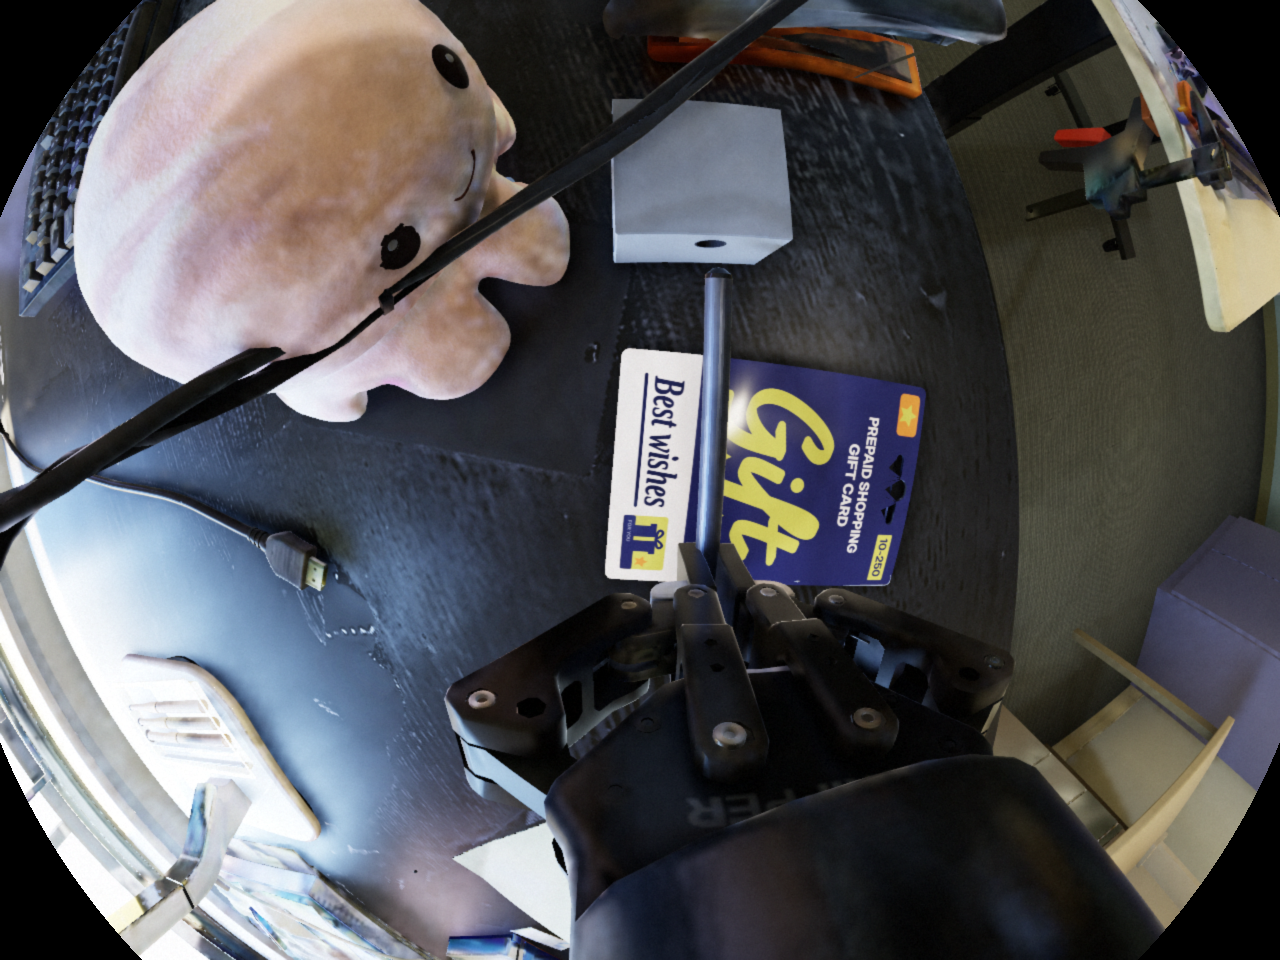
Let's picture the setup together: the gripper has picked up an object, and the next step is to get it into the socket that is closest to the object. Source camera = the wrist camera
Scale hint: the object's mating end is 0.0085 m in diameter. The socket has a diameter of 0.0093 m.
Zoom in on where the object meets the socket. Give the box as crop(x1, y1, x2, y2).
crop(650, 200, 820, 370)
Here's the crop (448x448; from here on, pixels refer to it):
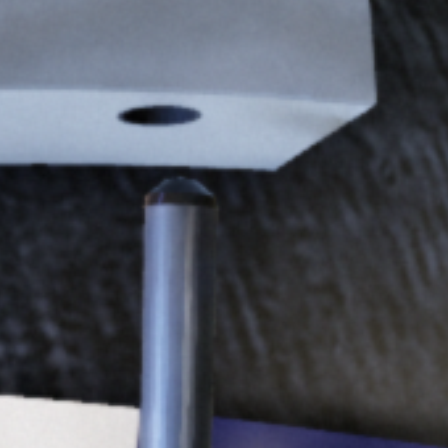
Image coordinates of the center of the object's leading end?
[181, 177]
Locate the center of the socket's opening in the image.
[159, 116]
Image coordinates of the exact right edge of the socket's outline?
[197, 115]
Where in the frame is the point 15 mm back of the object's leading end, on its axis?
[179, 303]
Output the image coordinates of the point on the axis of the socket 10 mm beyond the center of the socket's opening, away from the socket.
[162, 193]
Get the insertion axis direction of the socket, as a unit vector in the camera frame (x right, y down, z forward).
[-0.03, -0.97, -0.24]
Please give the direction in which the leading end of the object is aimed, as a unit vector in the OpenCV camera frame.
[0.00, -0.95, -0.31]
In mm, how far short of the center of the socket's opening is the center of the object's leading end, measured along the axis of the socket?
9.6 mm
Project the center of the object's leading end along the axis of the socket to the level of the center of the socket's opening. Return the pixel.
[177, 99]
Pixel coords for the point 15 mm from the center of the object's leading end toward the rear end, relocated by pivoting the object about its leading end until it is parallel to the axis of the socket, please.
[185, 303]
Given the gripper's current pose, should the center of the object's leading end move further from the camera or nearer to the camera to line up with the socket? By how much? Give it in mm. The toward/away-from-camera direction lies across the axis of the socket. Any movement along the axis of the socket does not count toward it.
7.9 mm further
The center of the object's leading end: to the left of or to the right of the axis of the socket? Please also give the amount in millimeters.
2.3 mm right
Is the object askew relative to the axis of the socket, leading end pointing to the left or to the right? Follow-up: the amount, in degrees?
3° right
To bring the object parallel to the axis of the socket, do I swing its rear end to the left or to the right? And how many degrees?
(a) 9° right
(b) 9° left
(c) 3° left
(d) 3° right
d
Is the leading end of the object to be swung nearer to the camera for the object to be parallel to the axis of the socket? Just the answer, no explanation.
no
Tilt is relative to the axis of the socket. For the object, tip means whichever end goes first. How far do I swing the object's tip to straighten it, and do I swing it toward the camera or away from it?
4°, away from the camera
